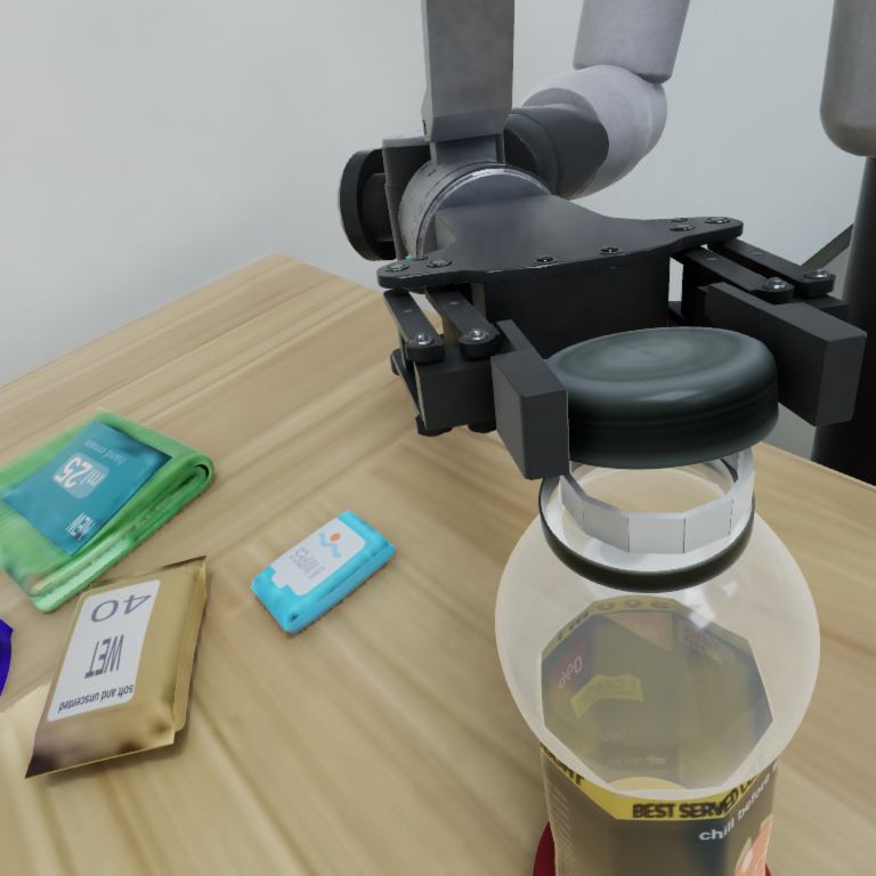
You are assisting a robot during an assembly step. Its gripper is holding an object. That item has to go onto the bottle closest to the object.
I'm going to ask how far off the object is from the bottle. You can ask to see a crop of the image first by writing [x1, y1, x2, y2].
[510, 250, 860, 600]
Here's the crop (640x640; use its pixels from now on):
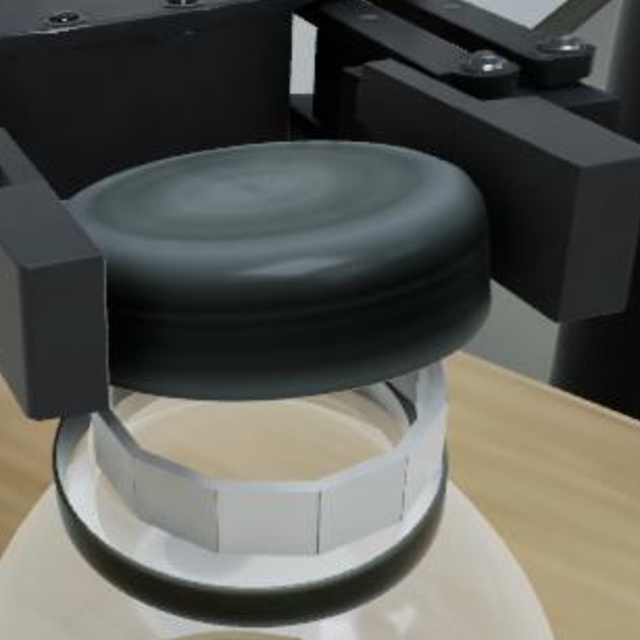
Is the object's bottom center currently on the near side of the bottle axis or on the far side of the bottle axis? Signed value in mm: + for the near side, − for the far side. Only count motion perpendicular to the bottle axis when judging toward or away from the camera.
1
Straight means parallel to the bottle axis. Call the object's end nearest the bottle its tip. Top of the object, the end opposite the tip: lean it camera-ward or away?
Camera-ward
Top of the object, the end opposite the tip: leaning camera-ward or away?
Away
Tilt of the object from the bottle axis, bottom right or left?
Right
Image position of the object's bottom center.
(258, 314)
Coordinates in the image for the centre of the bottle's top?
(259, 371)
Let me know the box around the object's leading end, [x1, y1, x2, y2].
[50, 244, 490, 404]
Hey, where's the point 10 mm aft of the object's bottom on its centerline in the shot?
(251, 218)
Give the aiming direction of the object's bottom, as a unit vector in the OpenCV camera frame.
[0.18, 0.92, 0.35]
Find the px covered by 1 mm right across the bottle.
10.1
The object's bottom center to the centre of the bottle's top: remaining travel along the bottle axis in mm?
8 mm
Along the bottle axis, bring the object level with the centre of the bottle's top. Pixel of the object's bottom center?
(258, 375)
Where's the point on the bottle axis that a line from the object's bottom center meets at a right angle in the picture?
(259, 310)
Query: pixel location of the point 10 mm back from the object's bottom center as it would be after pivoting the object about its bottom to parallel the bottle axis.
(258, 231)
